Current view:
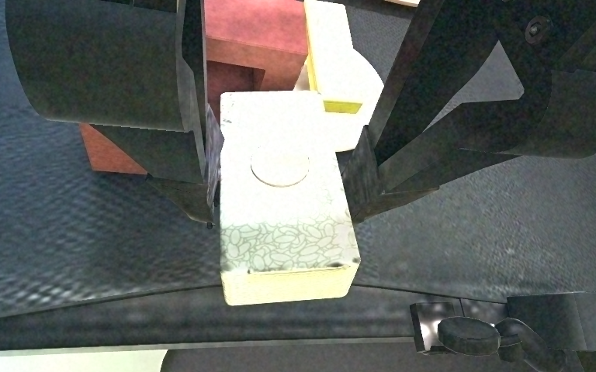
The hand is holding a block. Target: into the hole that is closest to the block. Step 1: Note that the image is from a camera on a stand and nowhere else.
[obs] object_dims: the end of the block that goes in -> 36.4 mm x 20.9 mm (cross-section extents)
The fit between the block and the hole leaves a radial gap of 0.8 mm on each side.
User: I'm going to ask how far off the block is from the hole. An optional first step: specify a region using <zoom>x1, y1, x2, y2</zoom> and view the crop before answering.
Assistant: <zoom>90, 12, 450, 372</zoom>
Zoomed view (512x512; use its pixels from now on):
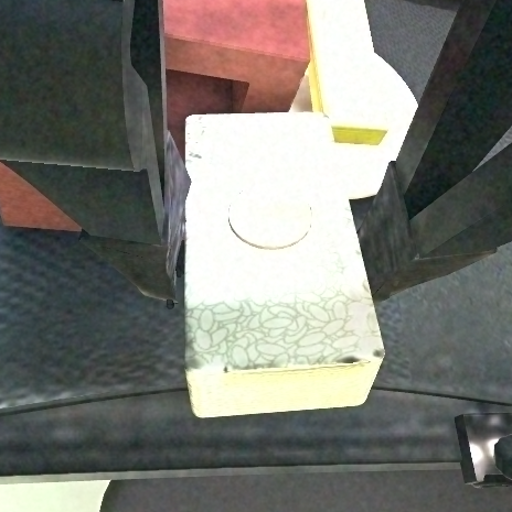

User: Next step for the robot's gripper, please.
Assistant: Swing the block's back end 2.6° left and 10.5° to the far side, pivoting on its leading end. Roll it 11.3° clockwise, as seen from its back end. Shift the block 23.0 mm left and 5.9 mm to the near side. Then guide it straight in.

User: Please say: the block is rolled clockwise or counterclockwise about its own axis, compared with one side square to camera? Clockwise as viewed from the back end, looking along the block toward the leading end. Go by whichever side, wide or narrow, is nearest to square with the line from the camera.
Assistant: clockwise

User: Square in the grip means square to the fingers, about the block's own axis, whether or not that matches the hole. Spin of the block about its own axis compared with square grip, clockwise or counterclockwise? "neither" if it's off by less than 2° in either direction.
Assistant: counterclockwise
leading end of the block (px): (256,143)
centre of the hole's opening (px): (168,101)
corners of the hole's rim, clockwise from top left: (89,55), (250,82), (232,138), (91,119)
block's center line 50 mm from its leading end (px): (277,301)
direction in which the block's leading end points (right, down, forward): [-0.13, -0.78, 0.61]
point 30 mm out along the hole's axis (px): (163,199)
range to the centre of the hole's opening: 15.4 cm
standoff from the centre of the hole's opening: 8.1 mm
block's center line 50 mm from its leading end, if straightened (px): (263,320)
